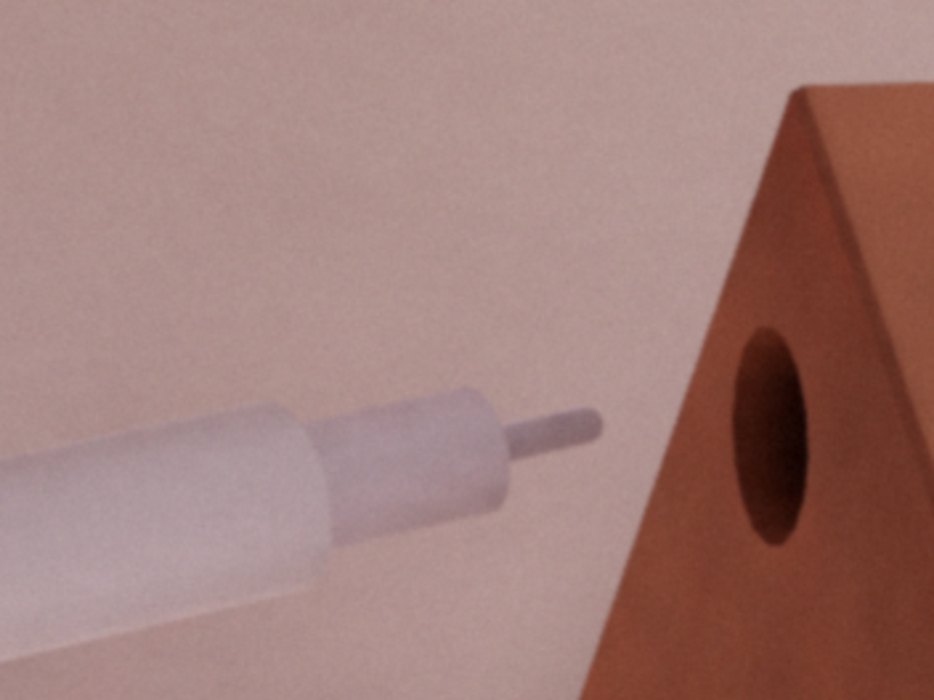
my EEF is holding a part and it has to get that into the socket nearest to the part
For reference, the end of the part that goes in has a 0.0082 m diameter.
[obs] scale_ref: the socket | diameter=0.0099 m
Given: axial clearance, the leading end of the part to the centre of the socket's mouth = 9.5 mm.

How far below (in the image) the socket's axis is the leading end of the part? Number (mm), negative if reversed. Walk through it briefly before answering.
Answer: Leading end at (600, 421), socket at (769, 436)
Gap along the axis ≈ 9.5 mm
Pushed straight in, it lands at (807, 411)
Its miss has a component of 22.9 px up in the image
Scale that way ≈ 22.7 px/mm
Offset = 22.9 / 22.7 = 1.0 mm
Answer: -1.0
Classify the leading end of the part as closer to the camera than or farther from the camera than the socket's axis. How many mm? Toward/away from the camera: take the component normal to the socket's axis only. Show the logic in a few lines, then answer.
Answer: Leading end at (600, 421), socket at (769, 436)
Gap along the axis ≈ 9.5 mm
Pushed straight in, it lands at (807, 411)
Its miss has a component of 38.4 px closer to the camera
Scale that way ≈ 7.76 px/mm
Offset = 38.4 / 7.76 = 4.9 mm
Answer: 4.9 mm closer
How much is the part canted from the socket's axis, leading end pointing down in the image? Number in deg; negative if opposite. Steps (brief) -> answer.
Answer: Leading end at (600, 421)
20 mm back along its center line: (194, 514)
If it were straight, that would be at (150, 441)
The difference has a component of 75.1 px down in the image
At about 23.86 px/mm, that's 75.1 / 23.86 = 3.1 mm
Its back end leans asin(3.1 / 20) = 9° that way, so its leading end points up in the image
Answer: -9
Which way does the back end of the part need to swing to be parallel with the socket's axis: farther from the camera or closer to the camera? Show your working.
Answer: If it were straight, the part would be seen about 72° from end-on
It's seen about 60° from end-on
Its back end leans 72 - 60 = 12° closer to the camera, so its leading end points farther from the camera
Answer: farther
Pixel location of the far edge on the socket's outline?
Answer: (732, 437)
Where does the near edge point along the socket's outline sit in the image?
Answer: (808, 434)
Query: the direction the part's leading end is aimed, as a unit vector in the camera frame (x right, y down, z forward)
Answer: [0.82, -0.21, 0.54]
